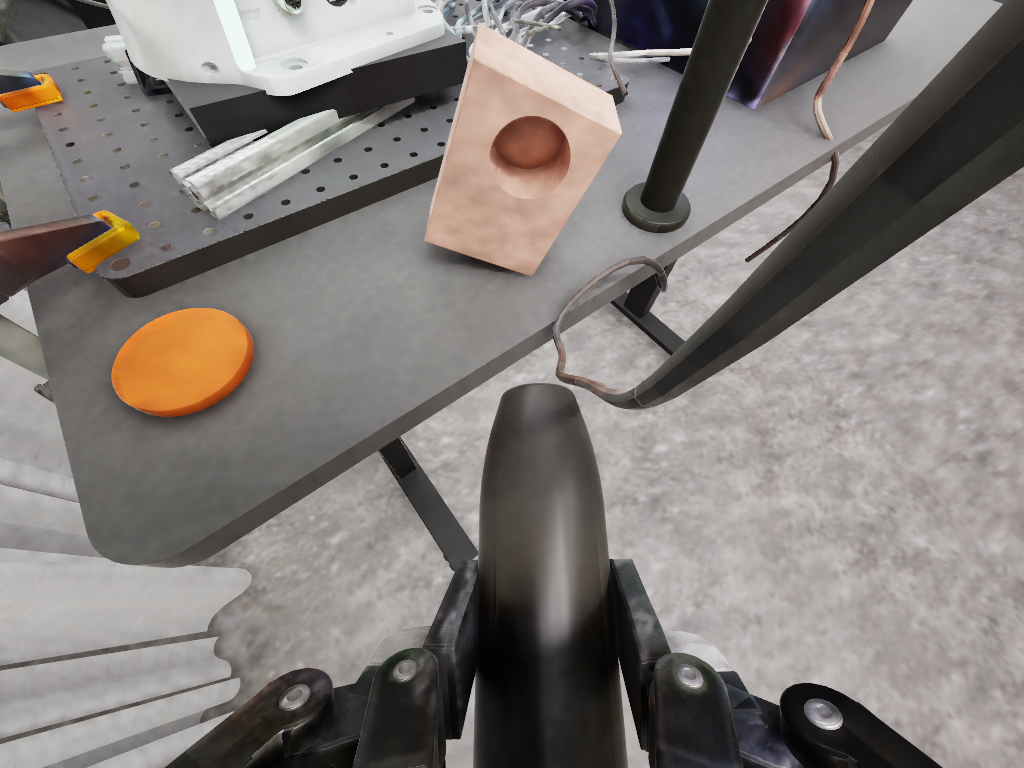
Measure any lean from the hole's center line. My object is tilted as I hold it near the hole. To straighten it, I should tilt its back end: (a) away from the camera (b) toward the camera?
b
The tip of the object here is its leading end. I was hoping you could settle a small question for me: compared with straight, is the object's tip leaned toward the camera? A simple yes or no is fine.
Yes
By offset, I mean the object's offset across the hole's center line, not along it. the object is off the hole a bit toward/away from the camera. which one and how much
away, 7.8 mm
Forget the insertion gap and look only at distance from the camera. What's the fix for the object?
Move it toward the camera.
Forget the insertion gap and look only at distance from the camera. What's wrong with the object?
Too far from the camera.
